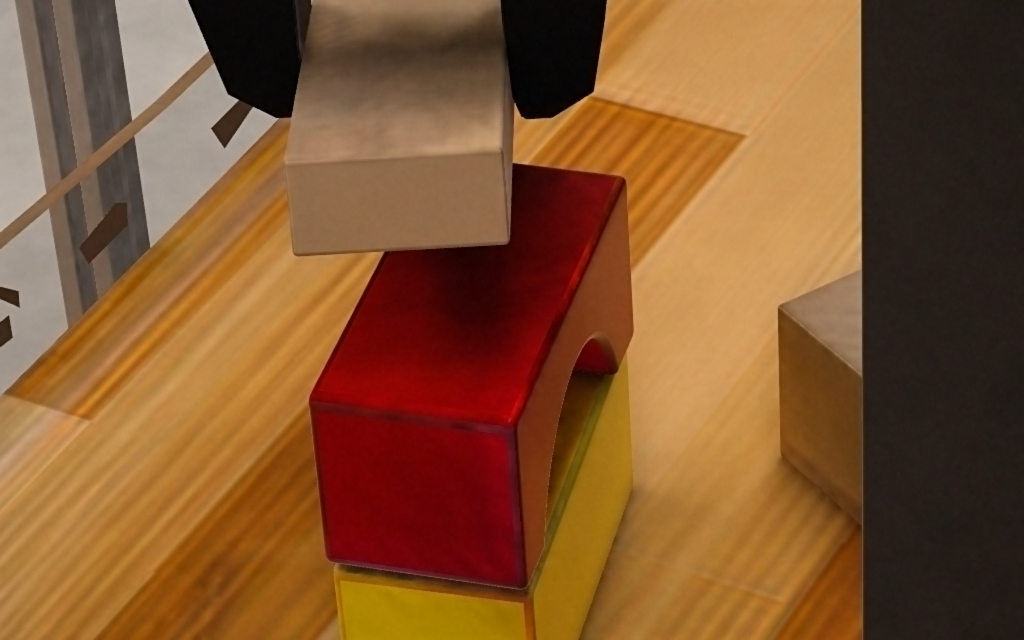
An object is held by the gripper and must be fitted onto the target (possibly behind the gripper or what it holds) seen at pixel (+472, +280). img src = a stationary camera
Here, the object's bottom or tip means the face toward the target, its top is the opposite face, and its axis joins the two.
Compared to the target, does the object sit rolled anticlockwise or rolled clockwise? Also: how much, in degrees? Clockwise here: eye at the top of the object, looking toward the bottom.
16 degrees anticlockwise
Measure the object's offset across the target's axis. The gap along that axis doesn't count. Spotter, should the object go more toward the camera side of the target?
Yes
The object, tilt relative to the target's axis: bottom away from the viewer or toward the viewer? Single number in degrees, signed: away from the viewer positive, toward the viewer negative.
-12
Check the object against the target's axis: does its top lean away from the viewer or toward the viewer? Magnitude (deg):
12 degrees away
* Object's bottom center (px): (413, 126)
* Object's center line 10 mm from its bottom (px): (408, 61)
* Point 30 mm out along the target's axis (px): (457, 103)
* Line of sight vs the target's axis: 54 degrees
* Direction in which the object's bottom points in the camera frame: [0.07, 0.91, 0.42]
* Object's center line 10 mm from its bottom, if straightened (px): (408, 68)
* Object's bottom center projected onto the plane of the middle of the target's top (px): (419, 193)
